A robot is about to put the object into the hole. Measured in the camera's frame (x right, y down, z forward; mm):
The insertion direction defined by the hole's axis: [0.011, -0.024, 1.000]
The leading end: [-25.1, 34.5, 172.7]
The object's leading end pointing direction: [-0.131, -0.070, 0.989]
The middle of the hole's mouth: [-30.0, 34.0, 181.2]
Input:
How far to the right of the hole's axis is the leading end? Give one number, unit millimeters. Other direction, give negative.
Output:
5.0
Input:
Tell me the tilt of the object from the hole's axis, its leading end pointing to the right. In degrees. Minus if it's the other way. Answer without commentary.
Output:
-8
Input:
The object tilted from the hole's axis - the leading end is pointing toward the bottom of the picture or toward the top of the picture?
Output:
Up
